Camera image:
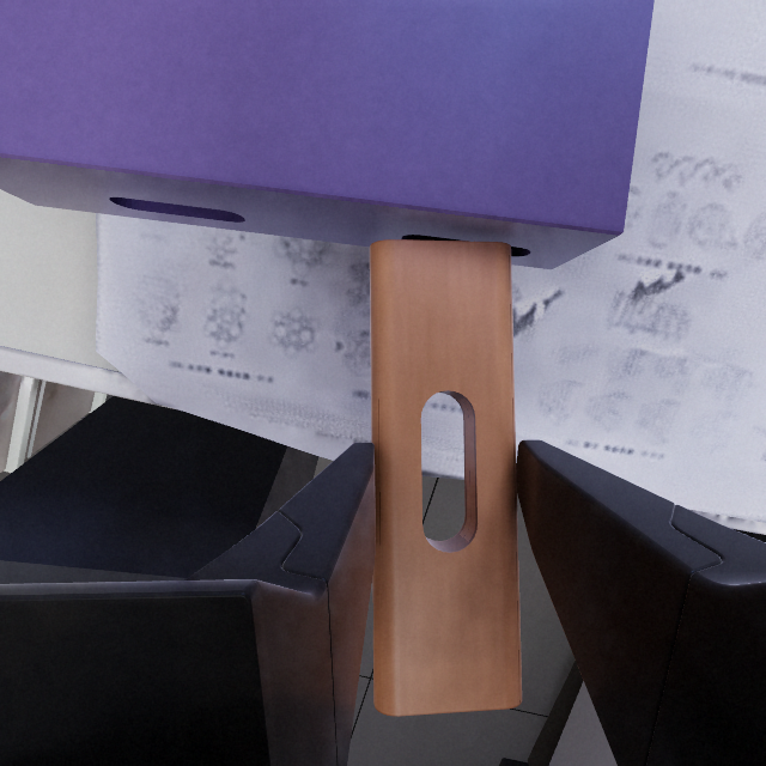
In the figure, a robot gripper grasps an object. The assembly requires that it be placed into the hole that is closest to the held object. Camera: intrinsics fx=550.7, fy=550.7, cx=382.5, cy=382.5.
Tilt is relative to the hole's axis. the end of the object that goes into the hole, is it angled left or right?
left

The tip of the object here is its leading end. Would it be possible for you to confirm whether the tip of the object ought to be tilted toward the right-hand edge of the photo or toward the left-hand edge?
It ought to be tilted toward the right-hand edge.

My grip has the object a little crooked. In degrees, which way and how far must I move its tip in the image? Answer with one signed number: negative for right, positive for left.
-8°

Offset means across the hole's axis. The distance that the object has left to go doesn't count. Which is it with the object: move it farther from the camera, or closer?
Move it farther from the camera, 13.9 mm.

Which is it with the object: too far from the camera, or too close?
Too close to the camera, 13.9 mm.

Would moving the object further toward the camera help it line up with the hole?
No

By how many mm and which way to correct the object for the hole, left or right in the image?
5.3 mm right

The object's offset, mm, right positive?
-5.3 mm

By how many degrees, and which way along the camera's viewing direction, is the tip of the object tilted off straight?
5° away from the camera

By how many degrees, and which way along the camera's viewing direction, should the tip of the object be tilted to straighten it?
5° toward the camera

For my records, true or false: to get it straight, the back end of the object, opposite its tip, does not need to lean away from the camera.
False
